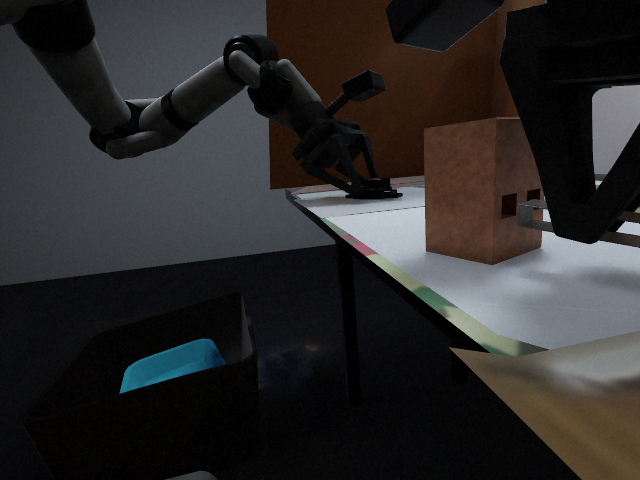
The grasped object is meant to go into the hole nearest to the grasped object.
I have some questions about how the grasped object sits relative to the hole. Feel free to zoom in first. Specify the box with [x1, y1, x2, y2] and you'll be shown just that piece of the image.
[410, 90, 640, 320]
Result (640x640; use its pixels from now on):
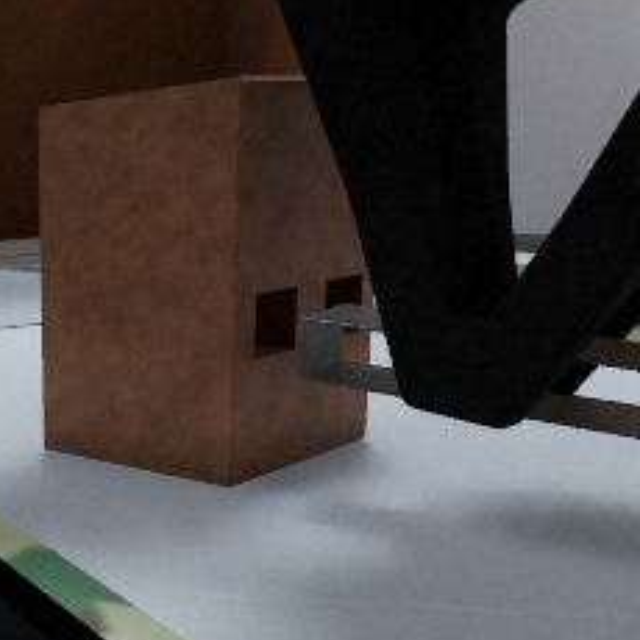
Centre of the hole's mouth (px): [276, 322]
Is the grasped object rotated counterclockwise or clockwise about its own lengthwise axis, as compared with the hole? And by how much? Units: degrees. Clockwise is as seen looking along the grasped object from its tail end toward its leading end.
5 degrees counterclockwise
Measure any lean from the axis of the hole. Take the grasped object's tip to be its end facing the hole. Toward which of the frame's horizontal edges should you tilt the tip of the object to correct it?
Toward the bottom edge
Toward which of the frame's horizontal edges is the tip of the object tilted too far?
Toward the top edge
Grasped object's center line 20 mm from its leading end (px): [454, 361]
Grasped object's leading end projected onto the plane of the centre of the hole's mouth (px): [259, 336]
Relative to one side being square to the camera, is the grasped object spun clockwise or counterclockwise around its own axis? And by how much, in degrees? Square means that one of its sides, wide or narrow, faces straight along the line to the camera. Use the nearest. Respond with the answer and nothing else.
17 degrees counterclockwise
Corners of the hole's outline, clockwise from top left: [255, 294], [297, 286], [295, 349], [253, 359]
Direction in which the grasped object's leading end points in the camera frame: [-0.55, -0.21, 0.81]
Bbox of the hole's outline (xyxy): [253, 286, 297, 359]
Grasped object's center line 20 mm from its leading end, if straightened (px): [455, 350]
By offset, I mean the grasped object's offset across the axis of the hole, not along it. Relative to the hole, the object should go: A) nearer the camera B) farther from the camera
B
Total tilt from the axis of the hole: 4 degrees
